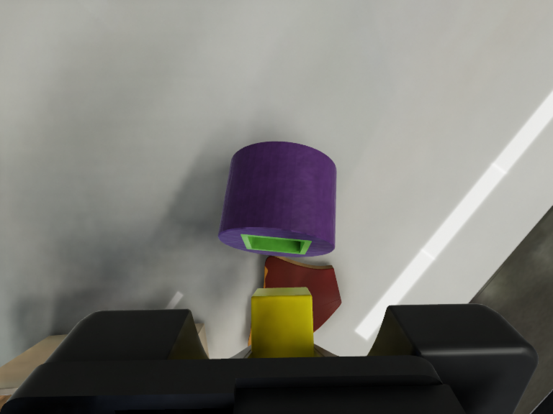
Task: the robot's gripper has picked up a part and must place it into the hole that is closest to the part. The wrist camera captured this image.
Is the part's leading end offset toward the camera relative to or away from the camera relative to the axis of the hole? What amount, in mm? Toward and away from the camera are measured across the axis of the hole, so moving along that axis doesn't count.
Hard to tell from this view: somewhere between 8.0 mm toward and 3.0 mm away. I'd look again from closer, or from another side.
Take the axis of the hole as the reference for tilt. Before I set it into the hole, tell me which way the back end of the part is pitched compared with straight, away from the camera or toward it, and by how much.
Away from the camera by 11.7°
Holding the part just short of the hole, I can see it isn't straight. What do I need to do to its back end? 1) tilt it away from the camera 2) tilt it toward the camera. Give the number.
2
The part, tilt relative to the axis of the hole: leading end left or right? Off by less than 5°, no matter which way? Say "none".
left
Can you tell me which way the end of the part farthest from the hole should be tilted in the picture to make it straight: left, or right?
Left
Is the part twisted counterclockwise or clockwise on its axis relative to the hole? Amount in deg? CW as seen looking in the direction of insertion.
2.0° counterclockwise
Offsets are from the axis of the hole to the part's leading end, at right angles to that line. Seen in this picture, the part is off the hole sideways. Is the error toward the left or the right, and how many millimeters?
Toward the right, 5.5 mm
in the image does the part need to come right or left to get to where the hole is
left
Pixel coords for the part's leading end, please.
(281, 291)
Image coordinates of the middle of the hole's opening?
(275, 245)
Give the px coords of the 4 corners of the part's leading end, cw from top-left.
(257, 288), (307, 286), (312, 294), (250, 296)
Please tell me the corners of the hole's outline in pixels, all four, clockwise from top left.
(247, 236), (304, 241), (299, 253), (251, 248)
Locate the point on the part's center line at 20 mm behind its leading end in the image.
(283, 331)
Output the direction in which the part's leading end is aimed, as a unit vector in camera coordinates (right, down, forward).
[-0.03, -0.99, 0.16]
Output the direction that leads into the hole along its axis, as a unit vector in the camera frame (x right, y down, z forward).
[0.09, -0.93, 0.35]
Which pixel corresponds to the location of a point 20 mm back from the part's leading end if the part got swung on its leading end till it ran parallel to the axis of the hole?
(278, 332)
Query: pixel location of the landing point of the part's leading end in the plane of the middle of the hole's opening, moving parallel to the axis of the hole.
(285, 244)
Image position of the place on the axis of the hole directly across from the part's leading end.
(271, 290)
